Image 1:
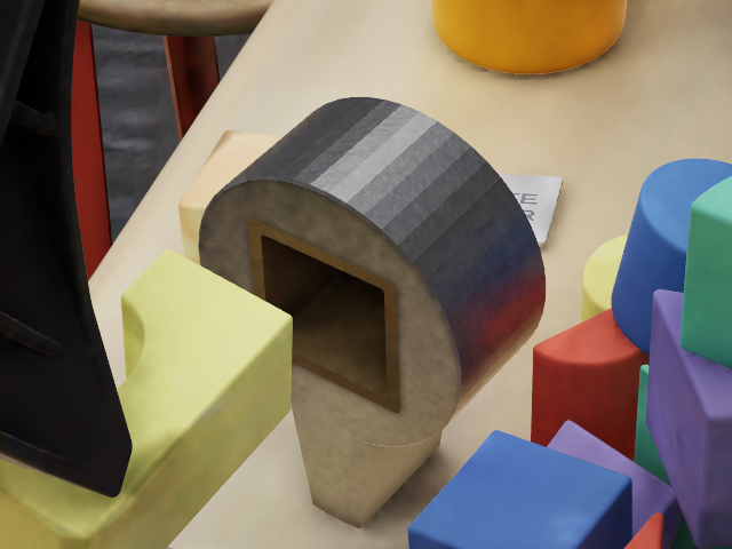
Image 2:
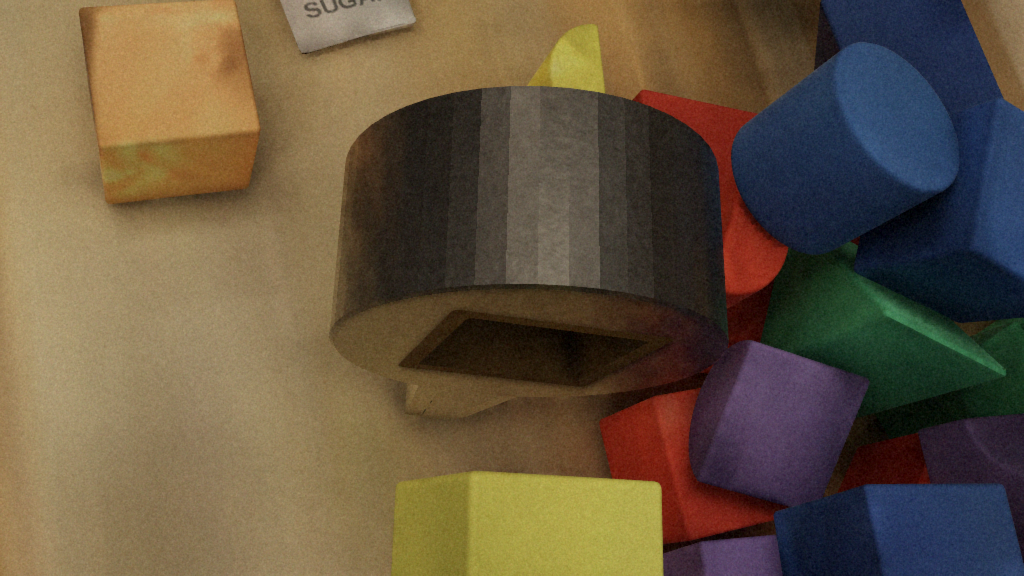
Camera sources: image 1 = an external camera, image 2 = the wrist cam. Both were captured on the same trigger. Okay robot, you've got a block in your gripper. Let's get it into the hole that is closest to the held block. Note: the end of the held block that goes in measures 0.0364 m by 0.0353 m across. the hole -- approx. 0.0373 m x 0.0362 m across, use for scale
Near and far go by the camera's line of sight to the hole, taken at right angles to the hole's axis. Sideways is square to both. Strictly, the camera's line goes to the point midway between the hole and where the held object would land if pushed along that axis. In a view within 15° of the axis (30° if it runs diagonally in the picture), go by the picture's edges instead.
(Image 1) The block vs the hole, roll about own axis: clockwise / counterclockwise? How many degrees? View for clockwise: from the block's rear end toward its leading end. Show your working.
Across its leading end, its midline runs from (169, 294) to (294, 363)
Matched to the hole, that would run from (170, 301) to (293, 357)
So it's rolled about 7° clockwise
=> Clockwise, 7 deg
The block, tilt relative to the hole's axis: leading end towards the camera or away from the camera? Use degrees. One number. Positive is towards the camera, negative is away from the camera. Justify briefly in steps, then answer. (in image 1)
Leading end at (231, 328)
50 mm back along its center line: (98, 466)
If it were straight, that would be at (92, 454)
The difference has a component of 3.6 px away from the camera
At about 2.15 px/mm, that's 3.6 / 2.15 = 1.7 mm
Its rear end leans asin(1.7 / 50) = 2° that way, so its leading end points towards the camera
=> 2
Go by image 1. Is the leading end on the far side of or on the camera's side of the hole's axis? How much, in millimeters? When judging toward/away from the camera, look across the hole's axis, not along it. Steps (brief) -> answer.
Image 1: leading end at (231, 328), hole at (324, 316)
Image 2: leading end at (523, 480), hole at (527, 353)
Let g be the gap along the axis, d the offset away from image 1's camera, and s the offset downward in image 1
s ≈ -13.1 mm
In image 1 it looks 18.1 mm out along the axis: 0.82 g + 0.58 d + 0.01 s = 18.1
In image 2 it looks -0.4 mm across the axis (right is positive): -0.83 d + 0.56 s = -0.4
Solving: g = 28.1 mm, d = -8.4 mm
=> Camera's side, 8.4 mm
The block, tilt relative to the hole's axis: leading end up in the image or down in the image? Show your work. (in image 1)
Leading end at (231, 328)
50 mm back along its center line: (98, 466)
If it were straight, that would be at (92, 454)
The difference has a component of 13.1 px down in the image
At about 4.47 px/mm, that's 13.1 / 4.47 = 2.9 mm
Its rear end leans asin(2.9 / 50) = 3° that way, so its leading end points up in the image
=> Up
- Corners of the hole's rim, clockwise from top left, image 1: (260, 233), (384, 290), (387, 398), (268, 340)
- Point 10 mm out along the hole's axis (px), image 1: (299, 339)
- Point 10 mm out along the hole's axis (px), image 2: (526, 401)
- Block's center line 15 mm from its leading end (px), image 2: (522, 567)
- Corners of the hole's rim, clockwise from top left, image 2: (417, 364), (467, 317), (650, 341), (575, 382)
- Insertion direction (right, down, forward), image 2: [0.02, -0.94, 0.34]
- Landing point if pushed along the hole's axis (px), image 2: (525, 331)
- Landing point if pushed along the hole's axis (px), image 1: (302, 264)
